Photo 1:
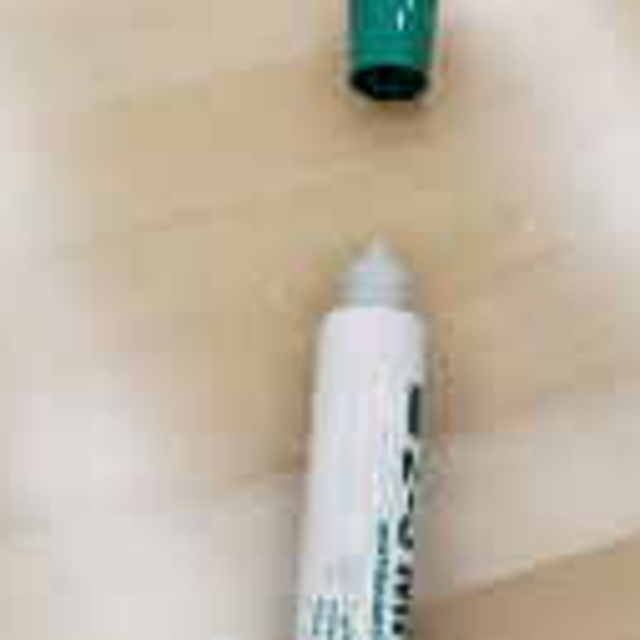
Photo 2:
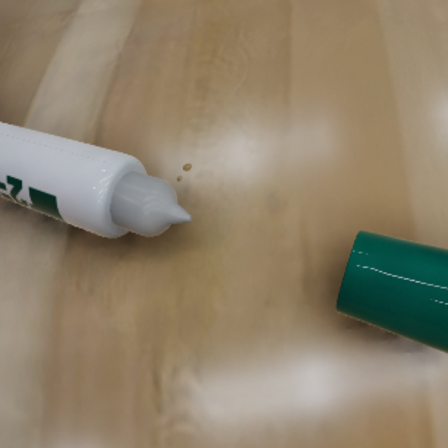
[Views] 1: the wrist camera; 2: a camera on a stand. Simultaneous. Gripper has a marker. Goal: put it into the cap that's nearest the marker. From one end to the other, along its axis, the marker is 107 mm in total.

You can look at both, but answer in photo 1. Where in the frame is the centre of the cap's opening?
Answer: (388, 83)
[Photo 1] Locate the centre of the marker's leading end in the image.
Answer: (378, 237)
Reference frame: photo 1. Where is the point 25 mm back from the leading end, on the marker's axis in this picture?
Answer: (370, 377)
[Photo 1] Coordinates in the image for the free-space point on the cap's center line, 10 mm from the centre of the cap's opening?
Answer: (385, 131)
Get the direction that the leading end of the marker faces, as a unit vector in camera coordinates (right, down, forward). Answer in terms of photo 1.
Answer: [0.08, -0.88, 0.47]
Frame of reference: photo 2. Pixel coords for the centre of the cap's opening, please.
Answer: (347, 270)
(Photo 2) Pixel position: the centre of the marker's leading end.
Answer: (190, 219)
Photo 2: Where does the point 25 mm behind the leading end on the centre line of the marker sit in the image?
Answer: (91, 187)
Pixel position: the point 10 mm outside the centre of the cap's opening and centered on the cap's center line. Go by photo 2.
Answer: (294, 254)
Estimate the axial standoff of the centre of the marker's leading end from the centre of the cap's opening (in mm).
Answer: 31.0
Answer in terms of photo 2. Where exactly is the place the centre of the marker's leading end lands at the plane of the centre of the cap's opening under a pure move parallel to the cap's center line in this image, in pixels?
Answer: (348, 266)
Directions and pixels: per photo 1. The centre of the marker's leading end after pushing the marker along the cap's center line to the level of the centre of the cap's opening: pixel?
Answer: (387, 80)
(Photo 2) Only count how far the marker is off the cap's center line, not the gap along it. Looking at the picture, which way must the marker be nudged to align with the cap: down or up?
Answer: Down
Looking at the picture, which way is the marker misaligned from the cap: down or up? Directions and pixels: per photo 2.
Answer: Up
